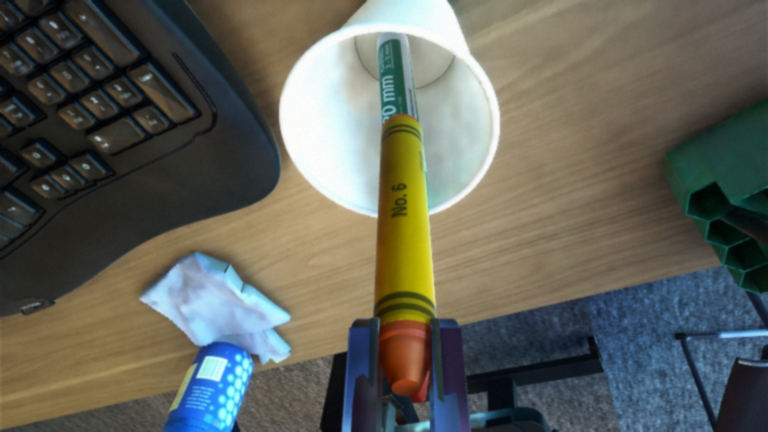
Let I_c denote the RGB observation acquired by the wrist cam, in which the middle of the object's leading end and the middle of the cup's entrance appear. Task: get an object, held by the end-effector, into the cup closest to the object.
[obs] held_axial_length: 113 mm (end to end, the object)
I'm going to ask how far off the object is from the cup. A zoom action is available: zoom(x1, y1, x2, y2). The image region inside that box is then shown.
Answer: zoom(240, 0, 610, 370)
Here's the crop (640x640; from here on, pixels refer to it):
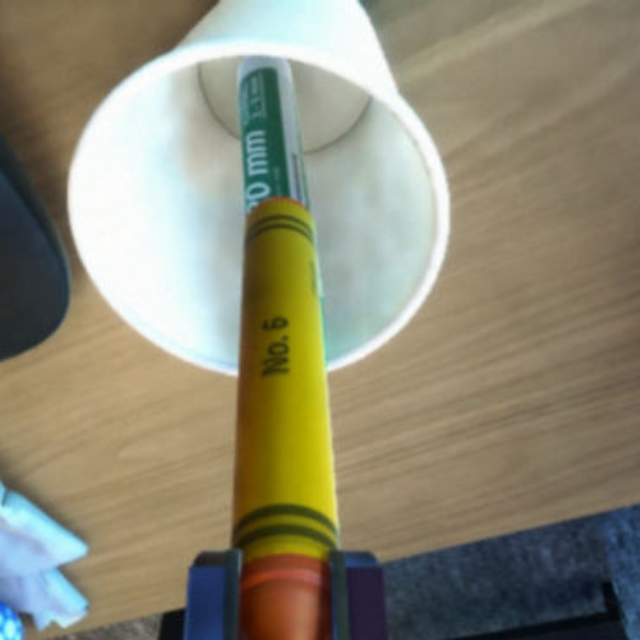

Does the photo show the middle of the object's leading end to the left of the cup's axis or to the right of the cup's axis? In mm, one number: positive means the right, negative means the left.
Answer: 5

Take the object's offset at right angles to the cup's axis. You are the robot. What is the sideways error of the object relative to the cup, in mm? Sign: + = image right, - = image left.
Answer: +5 mm

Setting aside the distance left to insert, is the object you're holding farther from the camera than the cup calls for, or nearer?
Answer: Nearer

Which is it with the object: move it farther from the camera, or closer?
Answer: Move it farther from the camera, 4 mm.

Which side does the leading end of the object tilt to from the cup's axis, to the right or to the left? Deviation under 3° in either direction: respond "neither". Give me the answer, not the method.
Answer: Left
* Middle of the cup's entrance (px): [256, 232]
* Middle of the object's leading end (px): [279, 226]
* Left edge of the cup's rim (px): [82, 198]
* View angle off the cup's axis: 31°
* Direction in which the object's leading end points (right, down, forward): [0.02, -0.63, 0.77]
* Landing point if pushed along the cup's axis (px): [280, 220]
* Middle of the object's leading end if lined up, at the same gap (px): [255, 238]
